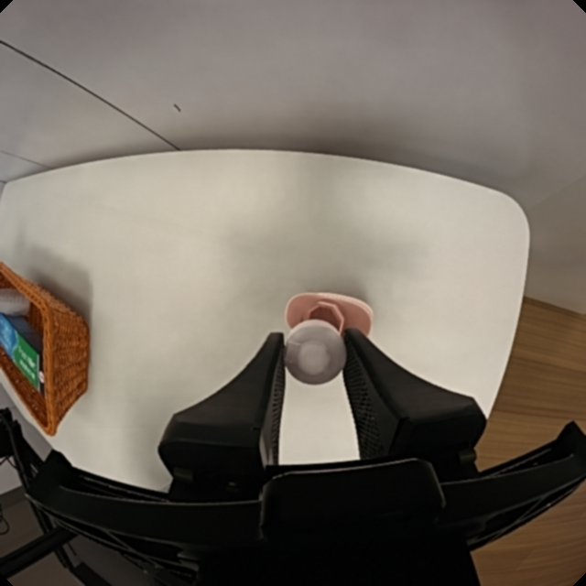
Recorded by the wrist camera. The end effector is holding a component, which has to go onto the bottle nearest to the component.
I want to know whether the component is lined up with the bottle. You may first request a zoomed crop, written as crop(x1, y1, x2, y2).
crop(270, 280, 420, 430)
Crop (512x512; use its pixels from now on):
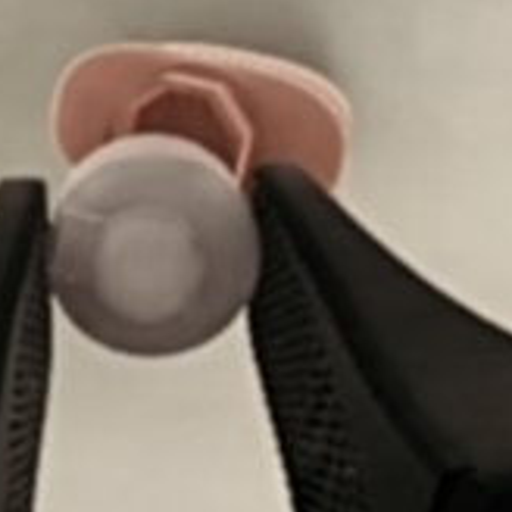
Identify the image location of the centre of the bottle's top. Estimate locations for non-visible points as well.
[170, 149]
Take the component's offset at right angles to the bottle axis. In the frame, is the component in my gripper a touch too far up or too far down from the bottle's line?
down
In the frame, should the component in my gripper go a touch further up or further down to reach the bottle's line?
up
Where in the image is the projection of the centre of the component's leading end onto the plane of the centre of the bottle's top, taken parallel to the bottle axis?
[157, 221]
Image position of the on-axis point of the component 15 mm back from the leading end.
[153, 263]
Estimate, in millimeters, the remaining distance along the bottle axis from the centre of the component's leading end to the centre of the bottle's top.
Can't tell exactly from nearly end-on: roughly 0 to 7 mm. A look from the side would help.
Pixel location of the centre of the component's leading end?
[150, 228]
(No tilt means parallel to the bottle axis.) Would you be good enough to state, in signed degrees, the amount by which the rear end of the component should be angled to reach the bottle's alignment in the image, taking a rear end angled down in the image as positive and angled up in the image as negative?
-5°
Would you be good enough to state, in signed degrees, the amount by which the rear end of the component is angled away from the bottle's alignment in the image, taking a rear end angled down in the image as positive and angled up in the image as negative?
+5°
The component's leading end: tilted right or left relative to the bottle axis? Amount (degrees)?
left, 13°
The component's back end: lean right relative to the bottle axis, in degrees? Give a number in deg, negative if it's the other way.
13
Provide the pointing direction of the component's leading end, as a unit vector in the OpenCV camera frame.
[0.05, -0.08, 1.00]
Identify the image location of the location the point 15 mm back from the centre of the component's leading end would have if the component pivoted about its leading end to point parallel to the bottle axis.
[125, 251]
